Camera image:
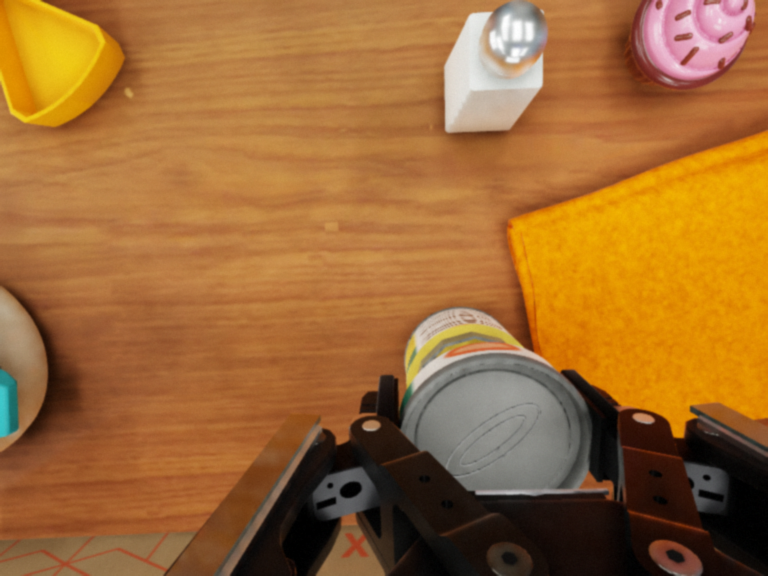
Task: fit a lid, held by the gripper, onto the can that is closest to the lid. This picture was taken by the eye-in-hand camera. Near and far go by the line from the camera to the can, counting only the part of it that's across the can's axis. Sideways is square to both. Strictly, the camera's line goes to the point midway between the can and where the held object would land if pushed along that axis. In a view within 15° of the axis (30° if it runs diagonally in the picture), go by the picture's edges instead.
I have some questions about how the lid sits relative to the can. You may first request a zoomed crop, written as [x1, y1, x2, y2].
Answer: [330, 250, 630, 550]
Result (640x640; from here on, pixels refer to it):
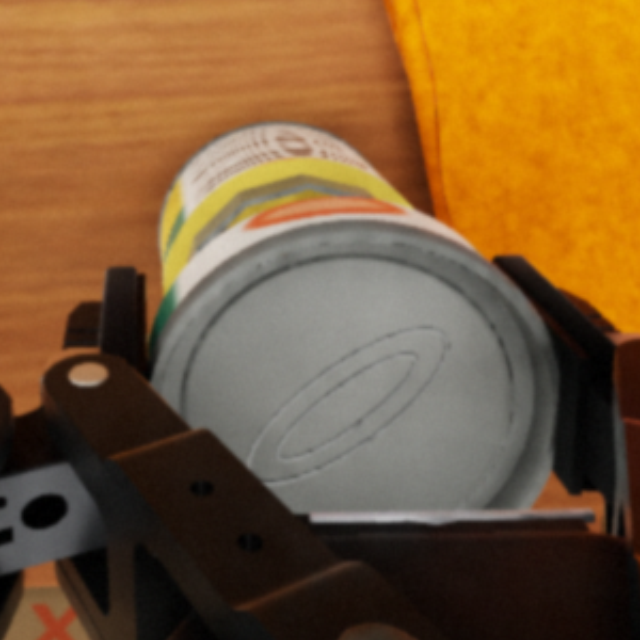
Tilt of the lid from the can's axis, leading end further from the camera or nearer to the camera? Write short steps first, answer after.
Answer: Leading end at (332,374)
10 mm back along its center line: (346,408)
If it were straight, that would be at (346,403)
The difference has a component of 4.6 px further from the camera
At about 6.03 px/mm, that's 4.6 / 6.03 = 0.8 mm
Its rear end leans asin(0.8 / 10) = 5° that way, so its leading end points nearer to the camera
So: nearer
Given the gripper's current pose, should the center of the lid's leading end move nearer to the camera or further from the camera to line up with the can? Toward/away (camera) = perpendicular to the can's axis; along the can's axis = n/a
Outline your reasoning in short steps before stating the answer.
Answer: Leading end at (332,374), can at (309,308)
Gap along the axis ≈ 44.7 mm
Pushed straight on, it lands at (290,277)
Its miss has a component of 36.1 px nearer to the camera
Scale that way ≈ 4.41 px/mm
Offset = 36.1 / 4.41 = 8.2 mm
So: further
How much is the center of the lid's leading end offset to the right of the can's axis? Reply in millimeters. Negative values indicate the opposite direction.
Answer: -1.0
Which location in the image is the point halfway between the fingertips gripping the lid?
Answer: (307,303)
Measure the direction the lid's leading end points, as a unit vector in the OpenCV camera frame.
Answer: [0.03, -0.22, 0.97]
